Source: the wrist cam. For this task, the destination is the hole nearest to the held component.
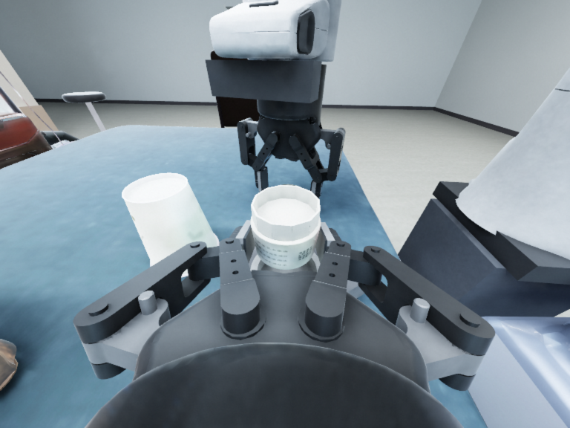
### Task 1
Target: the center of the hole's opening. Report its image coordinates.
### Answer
(287, 268)

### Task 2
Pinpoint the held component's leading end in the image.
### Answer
(285, 245)

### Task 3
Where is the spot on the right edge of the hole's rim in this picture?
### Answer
(316, 269)

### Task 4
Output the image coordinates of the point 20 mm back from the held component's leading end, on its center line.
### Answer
(285, 228)

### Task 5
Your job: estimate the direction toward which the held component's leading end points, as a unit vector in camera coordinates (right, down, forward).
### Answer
[-0.01, 0.78, 0.63]

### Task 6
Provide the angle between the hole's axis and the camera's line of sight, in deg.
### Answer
35

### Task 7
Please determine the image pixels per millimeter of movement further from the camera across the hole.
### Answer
0.9

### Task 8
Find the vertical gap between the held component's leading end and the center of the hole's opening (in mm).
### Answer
26

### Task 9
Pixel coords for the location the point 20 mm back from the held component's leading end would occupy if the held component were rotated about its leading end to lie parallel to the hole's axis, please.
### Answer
(285, 227)

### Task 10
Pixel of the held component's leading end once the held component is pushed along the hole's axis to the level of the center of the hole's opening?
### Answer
(284, 264)

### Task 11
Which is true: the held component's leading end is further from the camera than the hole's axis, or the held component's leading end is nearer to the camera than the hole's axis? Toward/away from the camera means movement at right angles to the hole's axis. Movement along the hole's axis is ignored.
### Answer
Further

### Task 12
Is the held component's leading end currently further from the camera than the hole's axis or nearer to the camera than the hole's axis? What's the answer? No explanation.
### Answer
Further

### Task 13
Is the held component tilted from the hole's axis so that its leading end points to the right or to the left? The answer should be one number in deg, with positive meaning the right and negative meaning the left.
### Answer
0

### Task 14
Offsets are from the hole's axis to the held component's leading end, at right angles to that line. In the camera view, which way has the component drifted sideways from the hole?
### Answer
To the left

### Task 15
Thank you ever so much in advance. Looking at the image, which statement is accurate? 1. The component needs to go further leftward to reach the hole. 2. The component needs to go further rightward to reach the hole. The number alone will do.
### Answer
2
